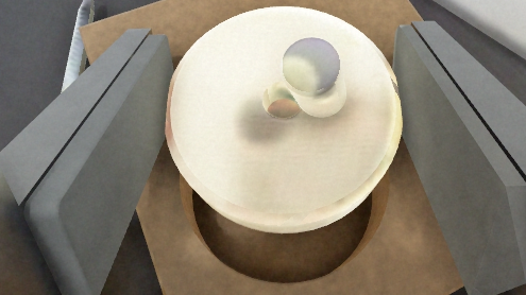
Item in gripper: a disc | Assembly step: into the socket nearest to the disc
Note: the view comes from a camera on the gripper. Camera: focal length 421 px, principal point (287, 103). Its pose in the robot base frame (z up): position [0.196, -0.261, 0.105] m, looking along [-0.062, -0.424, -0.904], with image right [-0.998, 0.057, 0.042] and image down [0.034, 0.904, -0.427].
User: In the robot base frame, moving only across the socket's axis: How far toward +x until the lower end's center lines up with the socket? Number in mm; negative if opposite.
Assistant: -0.1
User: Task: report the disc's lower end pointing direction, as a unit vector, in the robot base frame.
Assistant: [-0.05, -0.01, -1.00]
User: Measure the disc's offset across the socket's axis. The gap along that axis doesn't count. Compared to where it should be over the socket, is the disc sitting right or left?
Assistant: left
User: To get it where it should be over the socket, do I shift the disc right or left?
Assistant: right
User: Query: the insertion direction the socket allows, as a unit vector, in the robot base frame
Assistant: [0.00, 0.00, -1.00]
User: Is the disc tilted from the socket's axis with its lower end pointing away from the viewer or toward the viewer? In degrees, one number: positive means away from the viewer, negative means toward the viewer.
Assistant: 1.1
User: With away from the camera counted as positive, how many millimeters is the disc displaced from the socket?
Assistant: 6.7 mm
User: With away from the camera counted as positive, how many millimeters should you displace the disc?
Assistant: -6.7 mm
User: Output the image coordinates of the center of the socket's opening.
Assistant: (285, 169)
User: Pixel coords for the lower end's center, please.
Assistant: (284, 125)
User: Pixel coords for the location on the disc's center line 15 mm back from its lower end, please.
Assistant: (282, 92)
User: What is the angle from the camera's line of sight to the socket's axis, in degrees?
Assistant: 16.5
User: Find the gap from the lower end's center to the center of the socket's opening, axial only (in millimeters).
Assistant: 7.0
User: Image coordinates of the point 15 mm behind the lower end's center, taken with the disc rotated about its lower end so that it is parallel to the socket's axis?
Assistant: (287, 91)
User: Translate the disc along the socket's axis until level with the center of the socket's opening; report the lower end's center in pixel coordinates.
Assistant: (283, 138)
